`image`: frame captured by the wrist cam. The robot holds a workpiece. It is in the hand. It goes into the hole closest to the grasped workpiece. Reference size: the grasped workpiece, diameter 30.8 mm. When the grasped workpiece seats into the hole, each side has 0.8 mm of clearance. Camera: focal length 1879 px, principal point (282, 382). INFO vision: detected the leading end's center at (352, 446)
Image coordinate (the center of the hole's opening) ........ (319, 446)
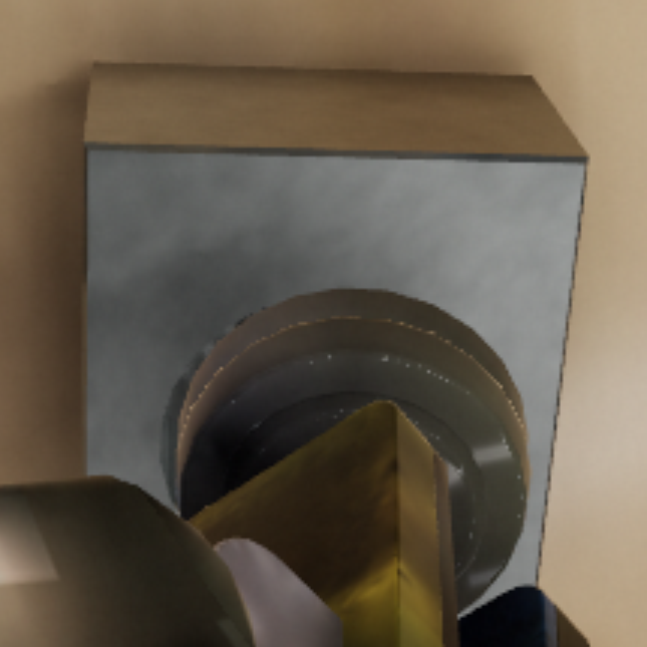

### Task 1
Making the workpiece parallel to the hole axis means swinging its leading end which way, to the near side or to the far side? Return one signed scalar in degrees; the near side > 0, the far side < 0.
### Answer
-2

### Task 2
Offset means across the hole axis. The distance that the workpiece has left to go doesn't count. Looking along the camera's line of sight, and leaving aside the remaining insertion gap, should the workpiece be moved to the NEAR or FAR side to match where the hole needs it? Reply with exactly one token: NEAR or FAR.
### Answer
FAR

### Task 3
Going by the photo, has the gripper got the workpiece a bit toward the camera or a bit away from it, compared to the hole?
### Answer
A bit toward the camera, 10.9 mm.

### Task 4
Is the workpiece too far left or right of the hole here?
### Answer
right

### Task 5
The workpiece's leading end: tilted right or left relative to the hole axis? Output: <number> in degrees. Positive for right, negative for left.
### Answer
+6

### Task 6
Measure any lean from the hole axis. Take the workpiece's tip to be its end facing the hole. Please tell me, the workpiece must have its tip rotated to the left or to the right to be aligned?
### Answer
To the left.
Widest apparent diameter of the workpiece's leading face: 350 px
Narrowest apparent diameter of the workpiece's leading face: 303 px
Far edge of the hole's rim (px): (347, 581)
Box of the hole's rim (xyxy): [160, 298, 477, 583]
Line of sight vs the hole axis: 27°
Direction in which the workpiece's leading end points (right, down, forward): [0.03, -0.47, 0.88]
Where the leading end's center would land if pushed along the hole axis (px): (329, 344)
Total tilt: 7°
